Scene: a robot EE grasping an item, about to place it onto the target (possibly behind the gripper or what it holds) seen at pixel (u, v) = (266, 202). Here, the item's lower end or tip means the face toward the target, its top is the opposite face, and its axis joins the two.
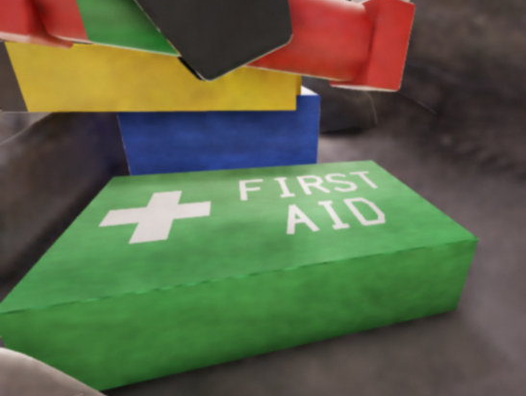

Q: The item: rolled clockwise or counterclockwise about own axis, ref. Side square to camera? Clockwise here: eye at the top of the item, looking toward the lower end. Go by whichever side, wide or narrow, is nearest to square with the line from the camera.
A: Counterclockwise
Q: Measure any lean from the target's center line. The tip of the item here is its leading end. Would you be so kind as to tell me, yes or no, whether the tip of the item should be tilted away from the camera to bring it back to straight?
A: Yes
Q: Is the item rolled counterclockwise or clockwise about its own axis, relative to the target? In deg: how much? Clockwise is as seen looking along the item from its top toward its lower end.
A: Counterclockwise, 8°
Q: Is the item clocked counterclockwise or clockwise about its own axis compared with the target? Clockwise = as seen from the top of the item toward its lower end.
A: Counterclockwise
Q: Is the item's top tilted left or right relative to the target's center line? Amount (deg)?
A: Right, 6°
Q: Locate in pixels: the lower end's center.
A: [228, 69]
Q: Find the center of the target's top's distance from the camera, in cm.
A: 8.5 cm
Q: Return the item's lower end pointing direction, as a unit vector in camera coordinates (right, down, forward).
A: [-0.11, 0.96, 0.26]
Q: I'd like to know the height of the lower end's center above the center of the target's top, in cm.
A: 3.7 cm
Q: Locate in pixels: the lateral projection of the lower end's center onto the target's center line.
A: [263, 70]
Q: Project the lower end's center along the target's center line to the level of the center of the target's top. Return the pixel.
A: [237, 201]
